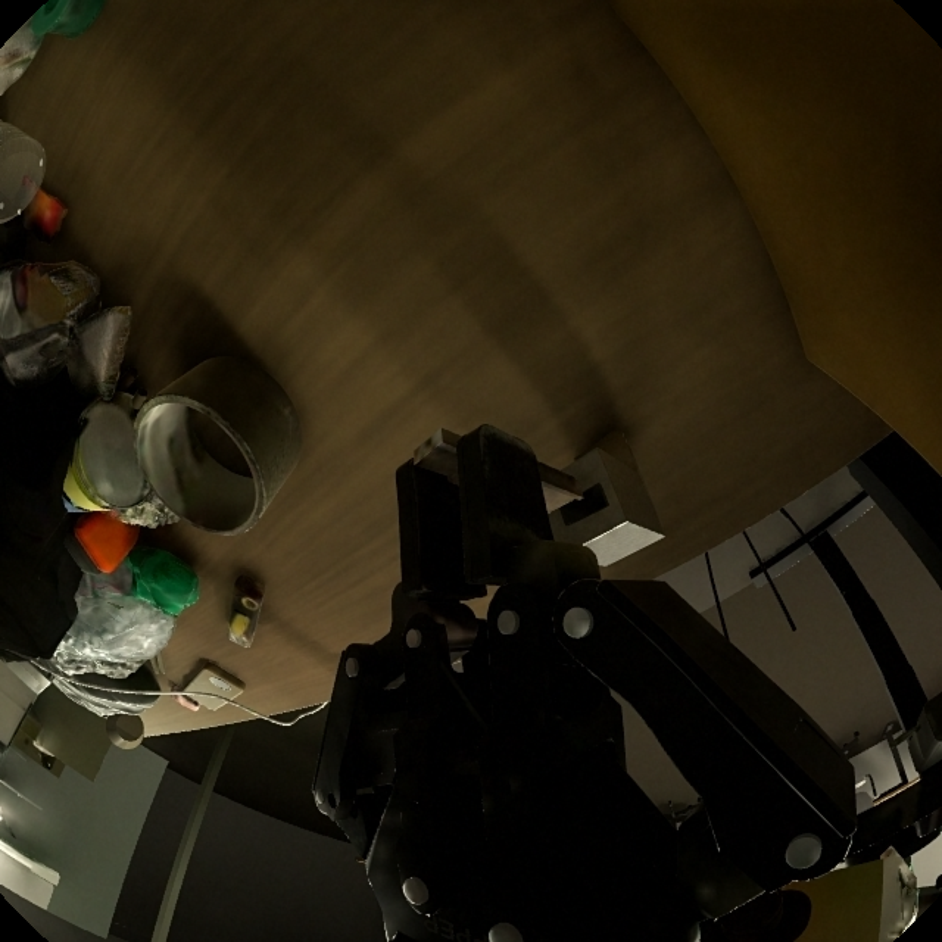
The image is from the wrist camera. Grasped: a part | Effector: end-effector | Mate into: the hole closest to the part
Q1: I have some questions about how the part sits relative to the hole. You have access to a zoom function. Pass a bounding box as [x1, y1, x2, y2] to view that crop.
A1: [410, 340, 670, 600]
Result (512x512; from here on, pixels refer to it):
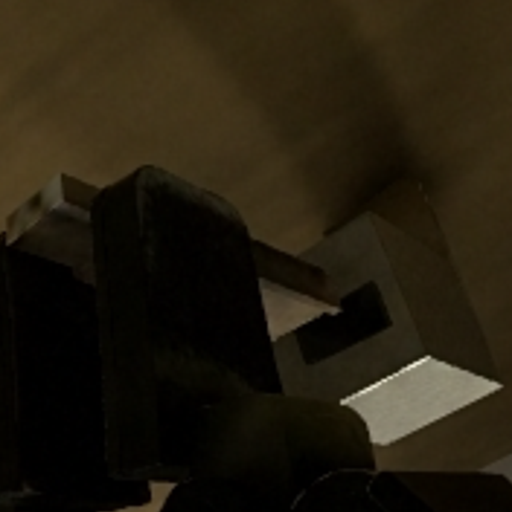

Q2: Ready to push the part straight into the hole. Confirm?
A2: Not yet. Tilt the part's tail end 7° closer to the camera, pivoting on its leading end. Turn it 4° counterclockwise, as seen from its tail end. Then slide it straight in.

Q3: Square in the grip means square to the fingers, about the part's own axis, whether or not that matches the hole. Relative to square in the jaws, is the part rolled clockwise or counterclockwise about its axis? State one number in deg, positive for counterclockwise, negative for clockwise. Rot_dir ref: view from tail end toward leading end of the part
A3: 1
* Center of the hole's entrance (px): (341, 325)
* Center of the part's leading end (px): (301, 310)
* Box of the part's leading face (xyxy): [265, 272, 342, 342]
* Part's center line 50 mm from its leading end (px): (55, 217)
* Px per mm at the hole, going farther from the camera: 4.9
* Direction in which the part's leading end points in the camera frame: [0.75, 0.27, 0.60]
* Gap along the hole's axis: 13 mm
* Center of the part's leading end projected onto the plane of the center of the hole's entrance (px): (341, 325)
